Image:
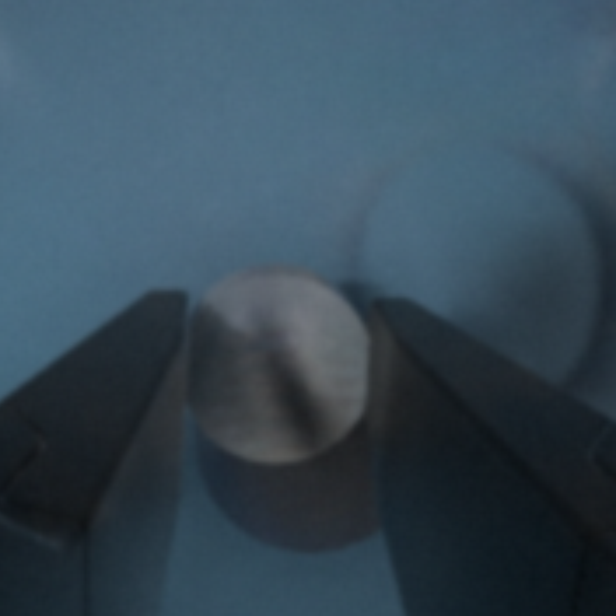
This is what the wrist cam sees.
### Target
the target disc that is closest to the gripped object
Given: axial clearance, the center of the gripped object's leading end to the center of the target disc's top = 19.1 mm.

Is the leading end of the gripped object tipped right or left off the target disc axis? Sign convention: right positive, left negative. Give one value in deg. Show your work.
Leading end at (273, 353)
10 mm back along its center line: (280, 382)
If it were straight, that would be at (279, 379)
The difference has a component of 0.2 px right
At about 10.12 px/mm, that's 0.2 / 10.12 = 0.0 mm
Its back end leans asin(0.0 / 10) = 0° that way
Answer: 0
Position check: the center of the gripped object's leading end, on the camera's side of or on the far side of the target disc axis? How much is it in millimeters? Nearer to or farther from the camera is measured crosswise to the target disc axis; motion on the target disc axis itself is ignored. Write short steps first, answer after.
Leading end at (273, 353), target disc at (312, 440)
Gap along the axis ≈ 19.1 mm
Pushed straight on, it lands at (264, 315)
Its miss has a component of 132.4 px towards the camera
Scale that way ≈ 7.7 px/mm
Offset = 132.4 / 7.7 = 17.2 mm
Answer: Camera's side, 17.2 mm
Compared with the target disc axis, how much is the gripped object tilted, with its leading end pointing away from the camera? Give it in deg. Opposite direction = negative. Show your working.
If it were straight, the gripped object would be seen about 15° from end-on
It's seen about 17° from end-on
Its back end leans 17 - 15 = 2° away from the camera, so its leading end points towards the camera
Answer: -2
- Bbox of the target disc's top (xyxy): [195, 326, 428, 552]
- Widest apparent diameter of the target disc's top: 234 px
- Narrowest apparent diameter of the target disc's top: 226 px
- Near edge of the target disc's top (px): (283, 328)
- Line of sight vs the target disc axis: 20°
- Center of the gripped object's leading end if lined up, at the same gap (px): (329, 498)
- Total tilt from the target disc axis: 2°
